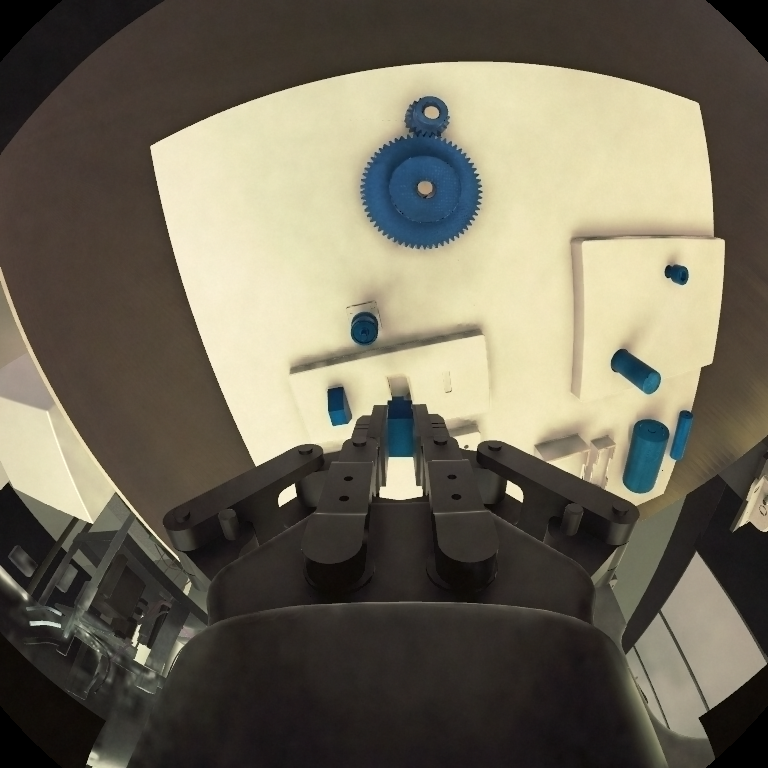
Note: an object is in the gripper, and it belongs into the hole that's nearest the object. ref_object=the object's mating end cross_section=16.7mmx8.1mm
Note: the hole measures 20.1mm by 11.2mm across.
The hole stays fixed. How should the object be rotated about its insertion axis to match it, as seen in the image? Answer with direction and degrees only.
counterclockwise 10 degrees

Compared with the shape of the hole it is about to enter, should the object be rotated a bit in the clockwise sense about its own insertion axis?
No

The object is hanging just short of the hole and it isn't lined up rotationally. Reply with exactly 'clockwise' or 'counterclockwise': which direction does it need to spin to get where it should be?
counterclockwise

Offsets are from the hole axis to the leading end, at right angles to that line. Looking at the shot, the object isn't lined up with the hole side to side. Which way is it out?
Left

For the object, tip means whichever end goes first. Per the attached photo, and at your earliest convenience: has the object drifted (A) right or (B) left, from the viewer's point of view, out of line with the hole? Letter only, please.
B

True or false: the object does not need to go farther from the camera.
False

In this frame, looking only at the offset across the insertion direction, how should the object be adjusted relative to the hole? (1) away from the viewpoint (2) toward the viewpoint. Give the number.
1

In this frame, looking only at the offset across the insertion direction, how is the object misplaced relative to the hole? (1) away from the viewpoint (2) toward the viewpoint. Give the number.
2

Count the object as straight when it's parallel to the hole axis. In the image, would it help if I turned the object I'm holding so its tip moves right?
No
